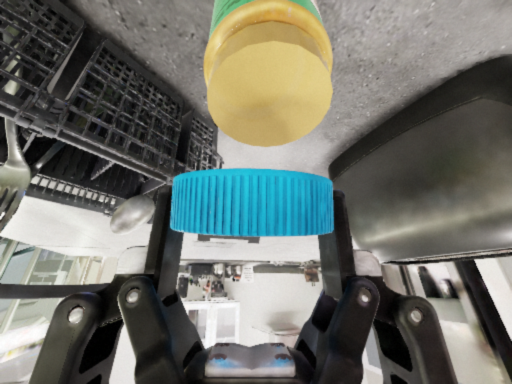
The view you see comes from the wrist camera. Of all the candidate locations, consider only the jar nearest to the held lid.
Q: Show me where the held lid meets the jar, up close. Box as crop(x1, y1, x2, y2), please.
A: crop(70, 0, 370, 300)
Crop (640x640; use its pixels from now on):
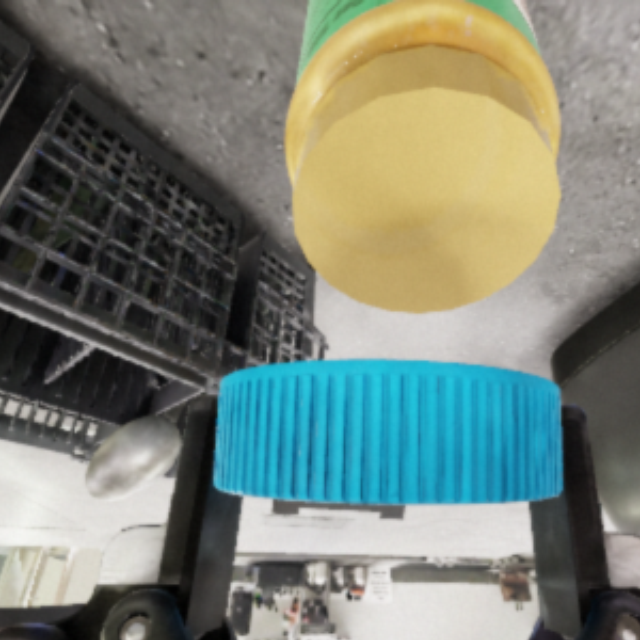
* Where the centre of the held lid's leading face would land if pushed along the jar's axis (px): (389, 251)
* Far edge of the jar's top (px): (422, 314)
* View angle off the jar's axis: 42 degrees
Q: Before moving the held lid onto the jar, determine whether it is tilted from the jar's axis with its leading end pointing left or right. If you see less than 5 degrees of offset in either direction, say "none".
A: none
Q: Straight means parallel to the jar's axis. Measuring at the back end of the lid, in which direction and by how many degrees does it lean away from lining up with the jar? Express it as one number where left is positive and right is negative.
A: +3°
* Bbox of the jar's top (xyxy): [290, 88, 558, 313]
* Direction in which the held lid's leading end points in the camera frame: [0.02, -0.99, 0.11]
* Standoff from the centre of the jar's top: 44 mm
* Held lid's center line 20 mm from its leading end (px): (388, 483)
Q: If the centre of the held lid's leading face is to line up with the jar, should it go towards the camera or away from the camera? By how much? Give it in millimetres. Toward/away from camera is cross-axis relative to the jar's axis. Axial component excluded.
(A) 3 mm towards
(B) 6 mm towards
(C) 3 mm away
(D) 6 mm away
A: B
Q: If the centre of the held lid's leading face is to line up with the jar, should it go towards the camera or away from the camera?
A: Towards
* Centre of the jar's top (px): (424, 231)
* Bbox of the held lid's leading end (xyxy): [220, 358, 559, 411]
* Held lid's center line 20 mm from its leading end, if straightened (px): (391, 480)
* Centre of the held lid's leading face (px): (390, 394)
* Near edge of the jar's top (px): (426, 86)
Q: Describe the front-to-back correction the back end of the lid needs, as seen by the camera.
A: Leaning toward the camera
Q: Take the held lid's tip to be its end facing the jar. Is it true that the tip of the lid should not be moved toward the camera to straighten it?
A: Yes
